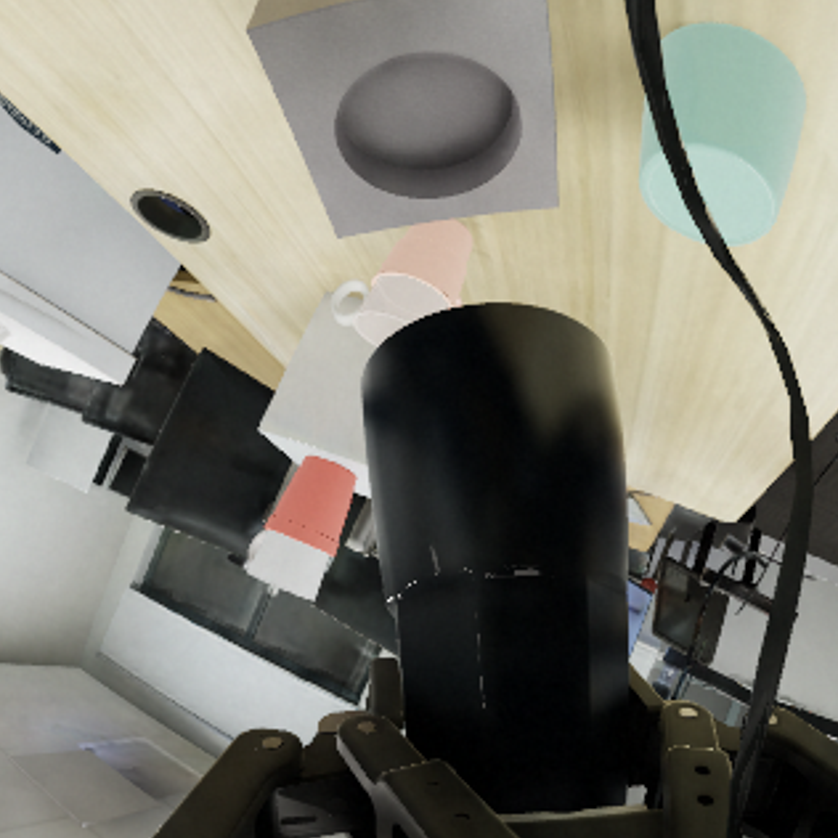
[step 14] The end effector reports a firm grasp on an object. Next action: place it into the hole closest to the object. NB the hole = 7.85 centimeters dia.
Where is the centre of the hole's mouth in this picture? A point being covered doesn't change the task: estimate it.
(429, 130)
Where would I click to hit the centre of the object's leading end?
(488, 385)
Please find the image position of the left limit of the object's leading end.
(364, 398)
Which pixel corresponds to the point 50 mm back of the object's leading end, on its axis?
(502, 539)
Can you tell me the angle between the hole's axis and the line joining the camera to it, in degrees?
31°
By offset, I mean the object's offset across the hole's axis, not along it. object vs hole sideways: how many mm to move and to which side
8 mm, left
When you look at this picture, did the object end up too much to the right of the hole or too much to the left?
right
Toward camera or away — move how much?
11 mm toward the camera.
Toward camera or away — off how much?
11 mm away from the camera.
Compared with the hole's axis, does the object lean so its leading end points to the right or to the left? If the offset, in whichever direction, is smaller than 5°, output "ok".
ok
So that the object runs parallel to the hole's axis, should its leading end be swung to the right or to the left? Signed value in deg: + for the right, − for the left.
-1
